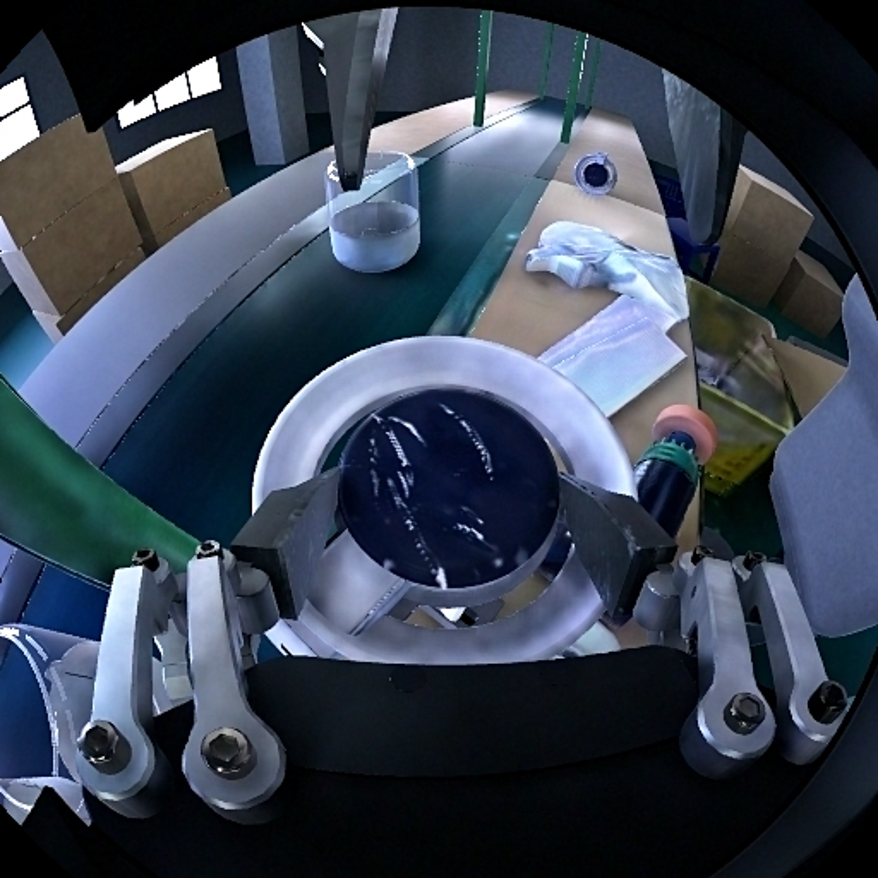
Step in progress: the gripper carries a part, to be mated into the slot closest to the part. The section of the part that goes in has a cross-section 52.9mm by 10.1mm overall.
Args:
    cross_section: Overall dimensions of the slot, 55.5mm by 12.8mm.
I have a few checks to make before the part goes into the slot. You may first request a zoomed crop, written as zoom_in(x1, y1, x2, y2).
zoom_in(330, 470, 510, 650)
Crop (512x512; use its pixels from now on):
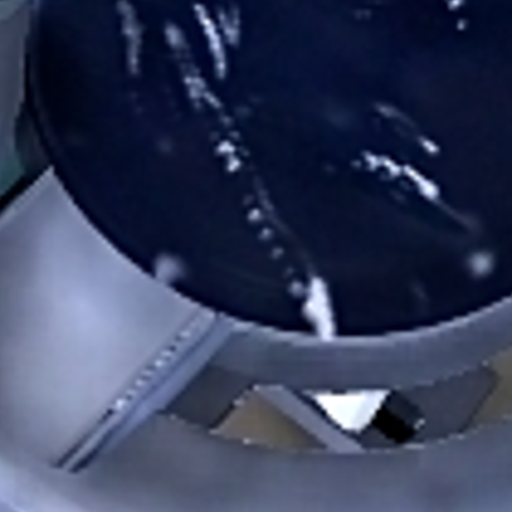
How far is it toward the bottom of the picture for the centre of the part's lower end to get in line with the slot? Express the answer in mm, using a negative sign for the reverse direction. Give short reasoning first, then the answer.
Bottom at (293, 364), slot at (341, 376)
Gap along the axis ≈ 21.5 mm
Pushed straight in, it lands at (292, 377)
Its miss has a component of 1.0 px toward the bottom of the picture
Scale that way ≈ 3.27 px/mm
Offset = 1.0 / 3.27 = 0.3 mm
=> -0.3
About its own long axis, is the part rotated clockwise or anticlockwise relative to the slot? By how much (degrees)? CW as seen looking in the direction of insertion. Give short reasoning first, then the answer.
Across its bottom, its midline runs from (221, 304) to (367, 423)
Matched to the slot, that would run from (219, 306) to (369, 421)
So it's rolled about 2° clockwise
=> Clockwise, 2°
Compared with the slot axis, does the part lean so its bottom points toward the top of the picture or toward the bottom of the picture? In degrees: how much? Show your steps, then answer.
Bottom at (293, 364)
50 mm back along its center line: (299, 321)
If it were straight, that would be at (296, 326)
The difference has a component of 4.8 px toward the top of the picture
At about 4.09 px/mm, that's 4.8 / 4.09 = 1.2 mm
Its tail end leans asin(1.2 / 50) = 1° that way, so its bottom points toward the bottom of the picture
=> Down, 1°
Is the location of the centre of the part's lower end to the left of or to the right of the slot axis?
Left
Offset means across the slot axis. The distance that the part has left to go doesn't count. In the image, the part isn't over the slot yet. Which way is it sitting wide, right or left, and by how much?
Left, 14.4 mm
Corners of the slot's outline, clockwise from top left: (281, 304), (429, 415), (403, 448), (254, 335)
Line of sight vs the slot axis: 10°
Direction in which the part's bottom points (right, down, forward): [-0.04, 0.57, 0.82]
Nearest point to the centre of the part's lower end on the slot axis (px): (345, 363)
